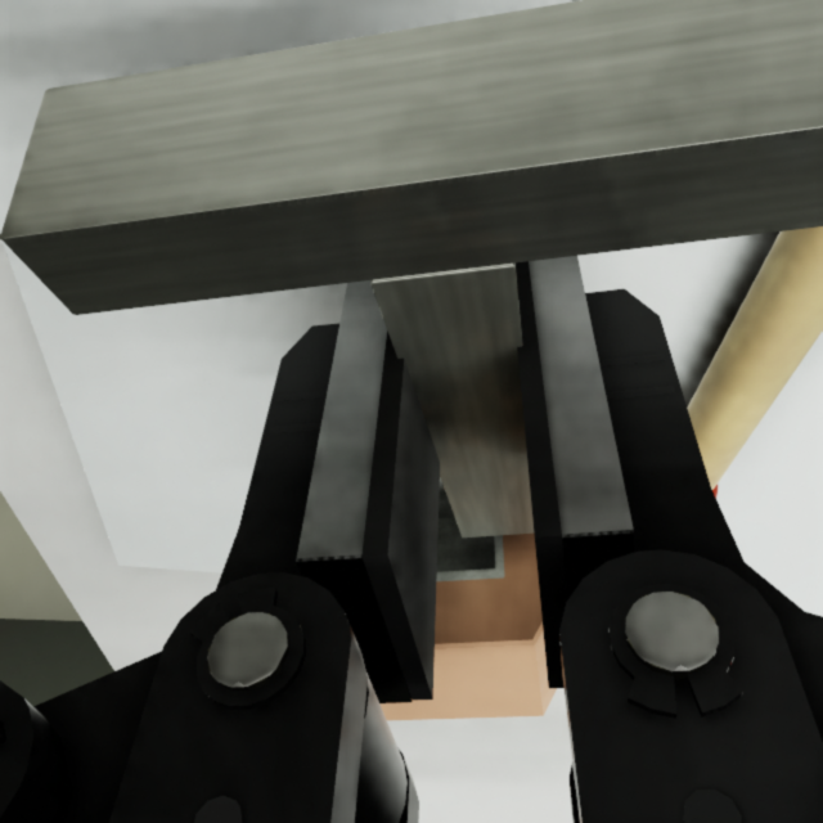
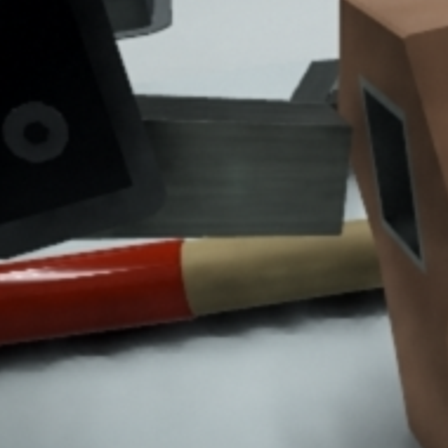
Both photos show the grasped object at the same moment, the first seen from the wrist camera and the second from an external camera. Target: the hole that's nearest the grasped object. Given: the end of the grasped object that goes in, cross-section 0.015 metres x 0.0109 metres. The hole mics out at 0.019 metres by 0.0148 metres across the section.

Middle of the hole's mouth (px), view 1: [443, 516]
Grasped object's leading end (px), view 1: [497, 486]
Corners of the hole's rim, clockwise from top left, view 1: [398, 470], [491, 463], [495, 568], [391, 574]
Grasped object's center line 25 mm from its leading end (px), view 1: [480, 404]
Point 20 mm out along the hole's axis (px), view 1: [422, 427]
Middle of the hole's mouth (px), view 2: [392, 173]
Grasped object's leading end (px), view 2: [336, 168]
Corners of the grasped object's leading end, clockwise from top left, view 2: [329, 101], [354, 125], [343, 235], [319, 206]
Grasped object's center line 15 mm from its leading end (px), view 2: [223, 166]
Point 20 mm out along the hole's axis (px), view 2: [240, 213]
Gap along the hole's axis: 0.0051 m
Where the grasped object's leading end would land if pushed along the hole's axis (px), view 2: [371, 159]
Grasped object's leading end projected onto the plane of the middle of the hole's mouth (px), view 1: [500, 507]

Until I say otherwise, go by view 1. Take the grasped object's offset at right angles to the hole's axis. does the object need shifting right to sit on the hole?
no

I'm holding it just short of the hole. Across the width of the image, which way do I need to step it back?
To the left.

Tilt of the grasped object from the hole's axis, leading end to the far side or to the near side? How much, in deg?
15° to the far side

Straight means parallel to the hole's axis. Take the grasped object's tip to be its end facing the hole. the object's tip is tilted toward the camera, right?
no

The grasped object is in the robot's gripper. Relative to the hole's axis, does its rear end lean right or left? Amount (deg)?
2° left

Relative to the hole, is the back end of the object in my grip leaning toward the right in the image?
No

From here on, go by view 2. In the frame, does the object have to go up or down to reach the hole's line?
It has to go down in the frame.

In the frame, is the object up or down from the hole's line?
It's up from the line in the frame.

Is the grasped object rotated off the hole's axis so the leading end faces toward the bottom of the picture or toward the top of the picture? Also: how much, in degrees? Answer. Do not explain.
14° down

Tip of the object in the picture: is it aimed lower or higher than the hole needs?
lower
